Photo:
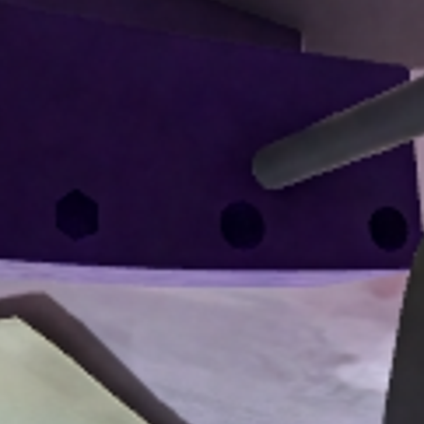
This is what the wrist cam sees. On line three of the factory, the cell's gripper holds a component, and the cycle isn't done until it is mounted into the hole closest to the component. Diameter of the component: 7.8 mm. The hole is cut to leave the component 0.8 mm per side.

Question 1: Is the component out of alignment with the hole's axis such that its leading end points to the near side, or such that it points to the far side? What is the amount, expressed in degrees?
0.9° to the near side
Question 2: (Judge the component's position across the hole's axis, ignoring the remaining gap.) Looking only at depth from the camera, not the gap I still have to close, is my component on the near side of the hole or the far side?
It's on the far side.
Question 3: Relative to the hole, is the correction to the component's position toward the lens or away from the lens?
Toward the lens
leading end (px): (269, 168)
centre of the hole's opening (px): (242, 225)
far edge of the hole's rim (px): (263, 217)
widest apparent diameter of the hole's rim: 51 px
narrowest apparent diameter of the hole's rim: 44 px
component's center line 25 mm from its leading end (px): (328, 144)
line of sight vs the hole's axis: 22.4°
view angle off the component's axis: 26.0°
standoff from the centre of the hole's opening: 9 mm
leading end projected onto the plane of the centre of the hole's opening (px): (252, 175)
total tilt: 0.9°
